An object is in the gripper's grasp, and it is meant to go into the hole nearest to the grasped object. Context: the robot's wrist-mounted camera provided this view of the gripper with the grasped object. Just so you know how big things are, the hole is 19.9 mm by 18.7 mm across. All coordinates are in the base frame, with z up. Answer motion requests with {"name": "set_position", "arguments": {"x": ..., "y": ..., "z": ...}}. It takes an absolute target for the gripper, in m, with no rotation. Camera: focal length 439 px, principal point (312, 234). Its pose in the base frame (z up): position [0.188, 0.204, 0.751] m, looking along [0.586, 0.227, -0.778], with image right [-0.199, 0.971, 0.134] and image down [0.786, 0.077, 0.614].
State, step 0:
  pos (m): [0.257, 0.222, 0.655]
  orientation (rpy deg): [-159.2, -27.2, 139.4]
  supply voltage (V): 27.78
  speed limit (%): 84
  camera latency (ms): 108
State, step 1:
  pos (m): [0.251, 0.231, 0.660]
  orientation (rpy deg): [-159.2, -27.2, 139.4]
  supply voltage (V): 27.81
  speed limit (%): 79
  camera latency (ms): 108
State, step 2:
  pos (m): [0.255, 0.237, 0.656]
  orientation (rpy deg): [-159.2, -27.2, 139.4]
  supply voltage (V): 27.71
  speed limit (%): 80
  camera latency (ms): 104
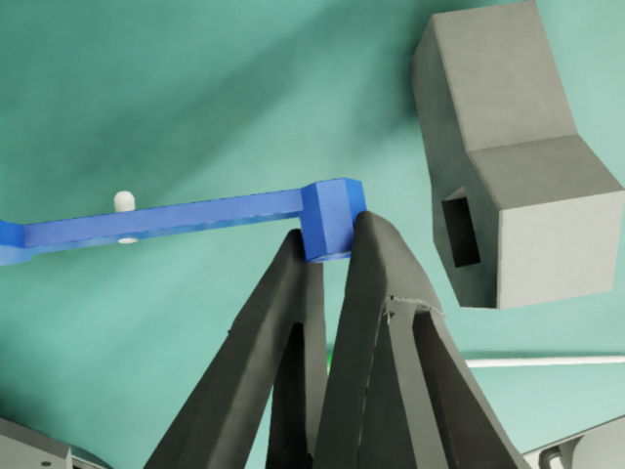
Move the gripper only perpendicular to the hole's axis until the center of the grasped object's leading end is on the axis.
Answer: {"name": "set_position", "arguments": {"x": 0.259, "y": 0.238, "z": 0.662}}
